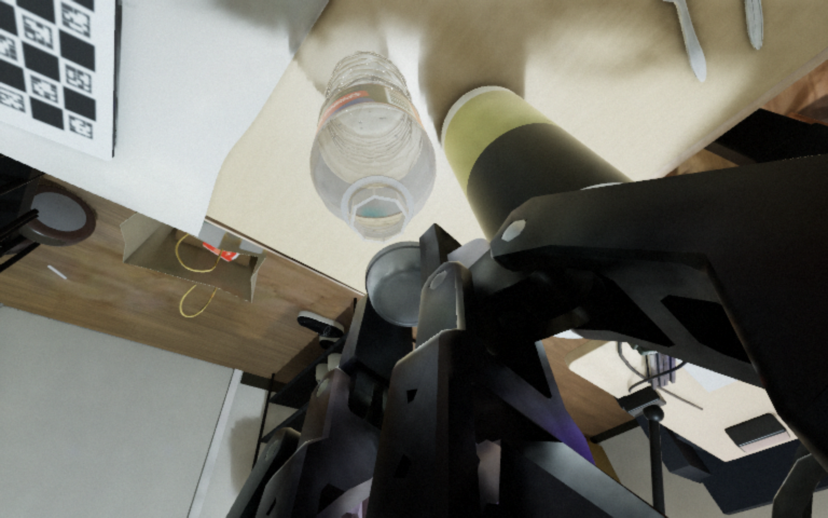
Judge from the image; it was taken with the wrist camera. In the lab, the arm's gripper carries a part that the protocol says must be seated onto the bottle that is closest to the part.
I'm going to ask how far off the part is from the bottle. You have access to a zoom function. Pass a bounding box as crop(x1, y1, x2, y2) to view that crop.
crop(270, 130, 480, 340)
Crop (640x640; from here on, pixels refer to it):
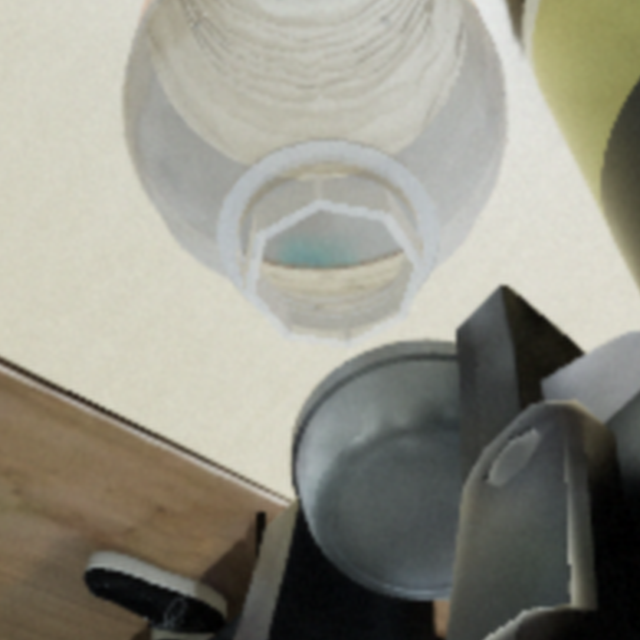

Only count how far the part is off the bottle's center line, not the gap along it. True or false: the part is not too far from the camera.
False

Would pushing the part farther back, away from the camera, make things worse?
Yes

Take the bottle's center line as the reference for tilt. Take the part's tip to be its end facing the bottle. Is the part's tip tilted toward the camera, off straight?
No.

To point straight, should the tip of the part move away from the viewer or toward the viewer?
toward
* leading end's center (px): (421, 452)
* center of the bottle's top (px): (334, 279)
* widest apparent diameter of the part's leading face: 258 px
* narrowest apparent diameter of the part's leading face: 212 px
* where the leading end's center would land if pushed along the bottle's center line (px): (395, 297)
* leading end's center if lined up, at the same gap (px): (348, 434)
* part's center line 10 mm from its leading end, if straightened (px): (432, 516)
